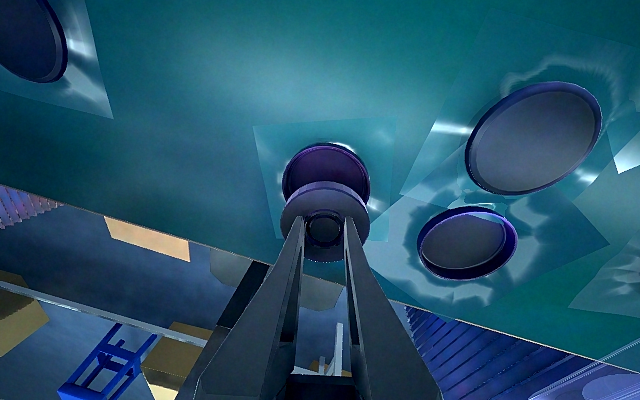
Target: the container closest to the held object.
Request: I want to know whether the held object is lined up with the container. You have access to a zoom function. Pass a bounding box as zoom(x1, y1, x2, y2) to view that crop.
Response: zoom(210, 120, 390, 300)
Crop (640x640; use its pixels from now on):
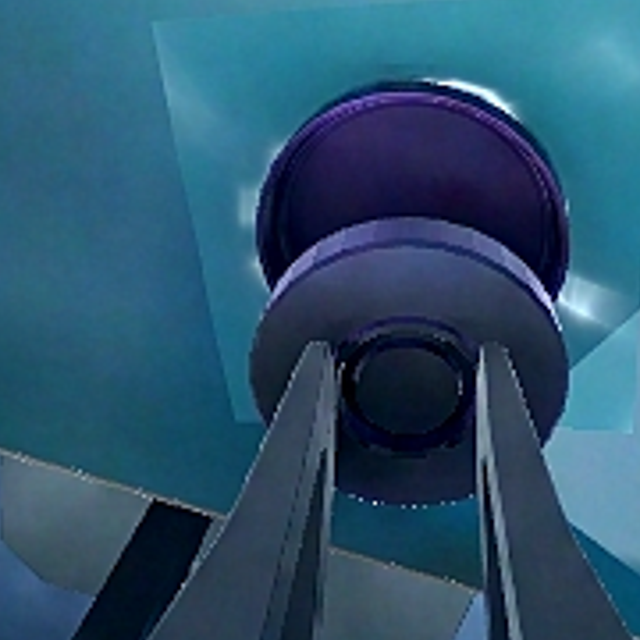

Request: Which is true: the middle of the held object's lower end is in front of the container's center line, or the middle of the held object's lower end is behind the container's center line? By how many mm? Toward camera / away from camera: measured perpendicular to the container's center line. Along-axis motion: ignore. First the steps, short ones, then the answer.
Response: Leading end at (409, 351), container at (408, 249)
Gap along the axis ≈ 15.1 mm
Pushed straight in, it lands at (417, 312)
Its miss has a component of 58.8 px away from the viewer
Scale that way ≈ 4.45 px/mm
Offset = 58.8 / 4.45 = 13.2 mm
Answer: behind, 13.2 mm

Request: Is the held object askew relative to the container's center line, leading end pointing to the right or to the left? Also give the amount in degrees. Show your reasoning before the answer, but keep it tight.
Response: Leading end at (409, 351)
10 mm back along its center line: (408, 382)
If it were straight, that would be at (403, 382)
The difference has a component of 4.7 px to the right
At about 5.76 px/mm, that's 4.7 / 5.76 = 0.8 mm
Its tail end leans asin(0.8 / 10) = 5° that way, so its leading end points to the left
Answer: left, 5°

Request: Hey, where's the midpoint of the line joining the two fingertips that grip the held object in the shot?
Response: (405, 359)

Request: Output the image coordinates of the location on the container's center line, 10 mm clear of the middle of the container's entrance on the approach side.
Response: (402, 272)

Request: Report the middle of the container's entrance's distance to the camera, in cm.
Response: 14.6 cm

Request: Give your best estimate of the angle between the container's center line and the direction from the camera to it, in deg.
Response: 25°

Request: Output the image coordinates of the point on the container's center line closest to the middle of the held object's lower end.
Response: (399, 285)

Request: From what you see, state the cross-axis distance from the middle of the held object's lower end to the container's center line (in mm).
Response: 13.9 mm
